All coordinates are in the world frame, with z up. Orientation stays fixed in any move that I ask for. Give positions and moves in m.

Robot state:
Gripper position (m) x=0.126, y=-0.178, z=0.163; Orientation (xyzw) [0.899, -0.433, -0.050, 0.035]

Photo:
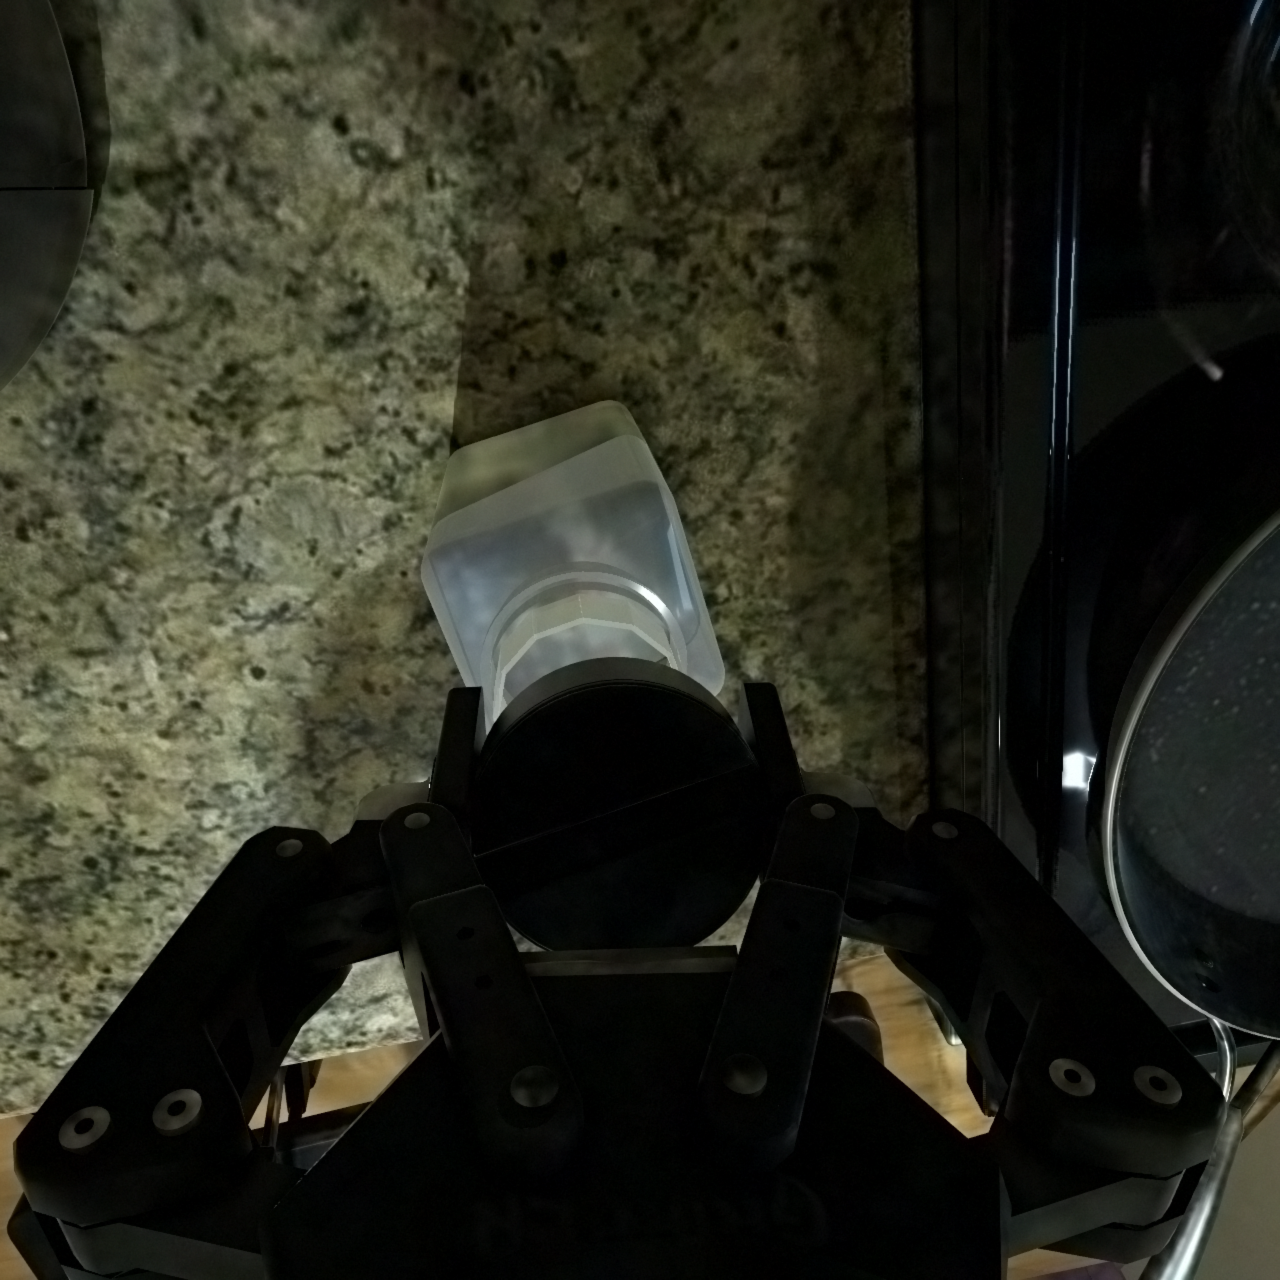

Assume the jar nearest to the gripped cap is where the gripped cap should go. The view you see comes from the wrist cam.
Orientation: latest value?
[0.899, -0.433, -0.050, 0.035]
